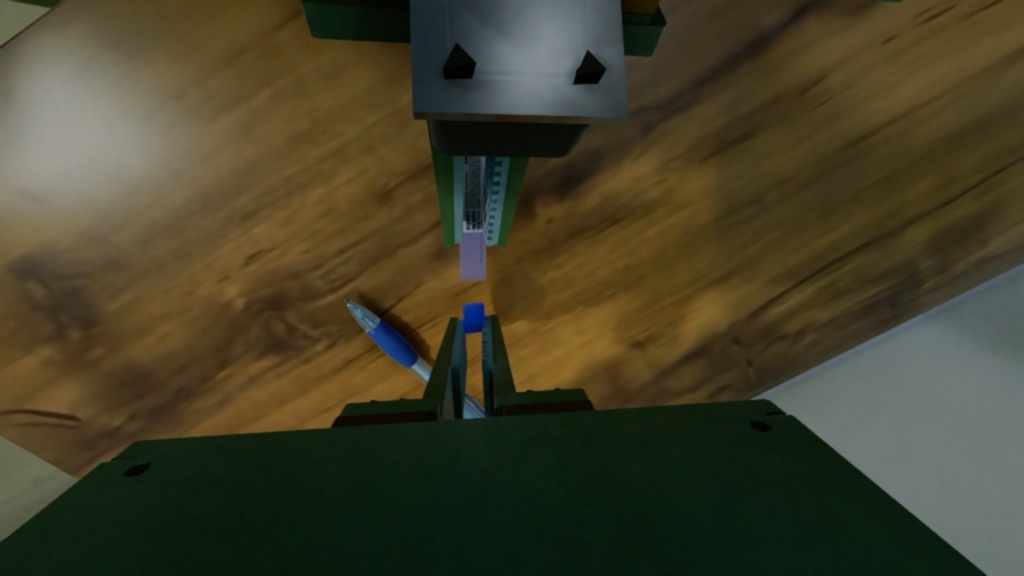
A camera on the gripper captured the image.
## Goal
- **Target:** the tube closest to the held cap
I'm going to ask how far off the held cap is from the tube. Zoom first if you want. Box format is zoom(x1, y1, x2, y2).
zoom(430, 260, 530, 360)
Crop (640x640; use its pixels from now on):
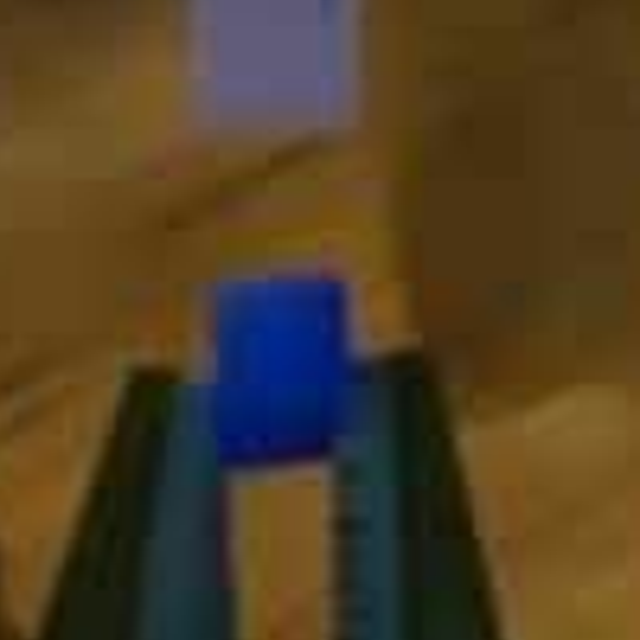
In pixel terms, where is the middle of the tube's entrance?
[273, 120]
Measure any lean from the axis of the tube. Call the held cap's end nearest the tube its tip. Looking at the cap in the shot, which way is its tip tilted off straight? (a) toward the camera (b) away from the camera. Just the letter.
b
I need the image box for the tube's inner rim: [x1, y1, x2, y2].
[201, 106, 347, 134]
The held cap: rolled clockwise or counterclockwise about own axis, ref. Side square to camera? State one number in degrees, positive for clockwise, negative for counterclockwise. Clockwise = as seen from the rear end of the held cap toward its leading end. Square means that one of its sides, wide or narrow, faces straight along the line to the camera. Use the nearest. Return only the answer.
7.6
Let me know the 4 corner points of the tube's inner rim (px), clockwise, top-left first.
[201, 110], [342, 106], [347, 129], [203, 134]
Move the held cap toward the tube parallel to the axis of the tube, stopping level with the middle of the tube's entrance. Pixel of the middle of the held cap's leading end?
[275, 121]
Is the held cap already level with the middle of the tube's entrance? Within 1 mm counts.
no
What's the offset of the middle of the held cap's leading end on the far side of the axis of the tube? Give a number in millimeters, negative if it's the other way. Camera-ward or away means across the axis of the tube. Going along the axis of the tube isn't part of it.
-0.1
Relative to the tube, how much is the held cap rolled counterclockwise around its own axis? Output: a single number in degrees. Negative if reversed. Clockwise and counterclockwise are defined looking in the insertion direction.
-5.0
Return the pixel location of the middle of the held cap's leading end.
[276, 284]
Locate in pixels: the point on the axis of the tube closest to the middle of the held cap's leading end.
[274, 283]
